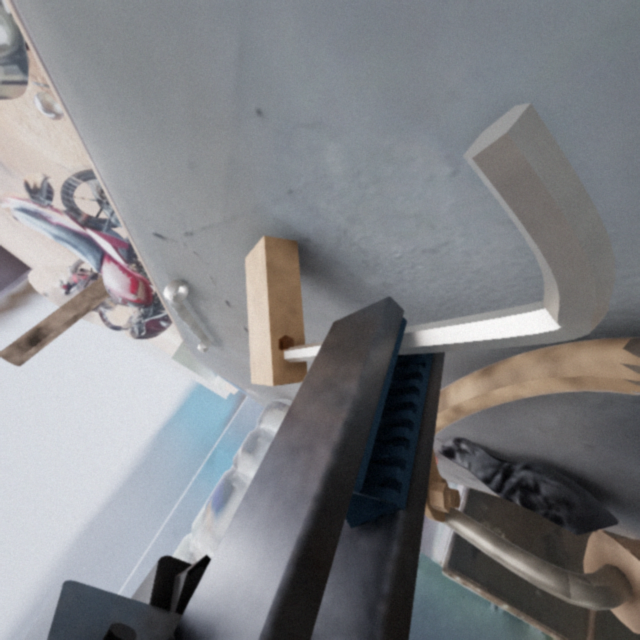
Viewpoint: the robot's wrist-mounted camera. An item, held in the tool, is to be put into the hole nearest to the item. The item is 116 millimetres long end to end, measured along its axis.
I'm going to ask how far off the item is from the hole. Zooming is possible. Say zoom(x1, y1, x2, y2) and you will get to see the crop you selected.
zoom(250, 300, 350, 400)
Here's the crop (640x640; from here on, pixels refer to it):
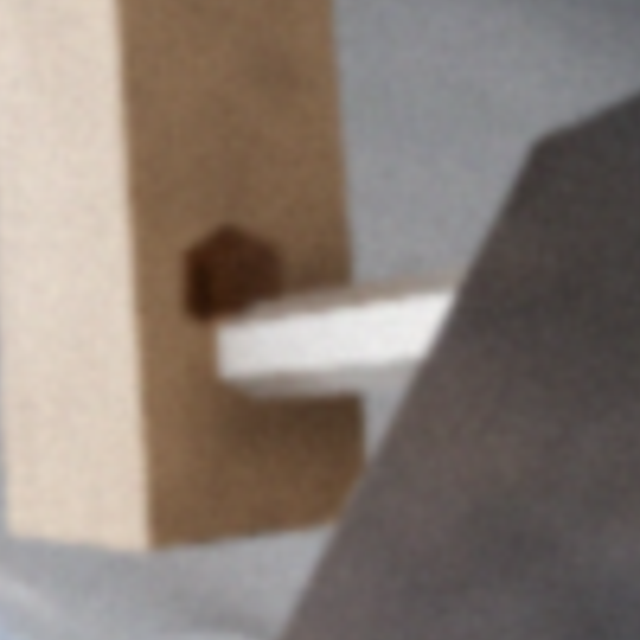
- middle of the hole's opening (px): (232, 280)
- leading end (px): (256, 350)
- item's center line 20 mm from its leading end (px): (380, 332)
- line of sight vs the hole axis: 24°
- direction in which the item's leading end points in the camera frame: [-0.50, 0.17, 0.85]
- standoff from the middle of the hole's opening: 3 mm
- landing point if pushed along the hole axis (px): (238, 352)
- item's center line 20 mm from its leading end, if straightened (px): (381, 337)

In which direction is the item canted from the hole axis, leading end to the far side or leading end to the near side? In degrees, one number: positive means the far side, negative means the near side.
0

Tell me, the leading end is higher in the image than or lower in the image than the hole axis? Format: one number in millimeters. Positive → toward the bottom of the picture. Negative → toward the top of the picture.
6

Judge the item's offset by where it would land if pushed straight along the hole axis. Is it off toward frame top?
No
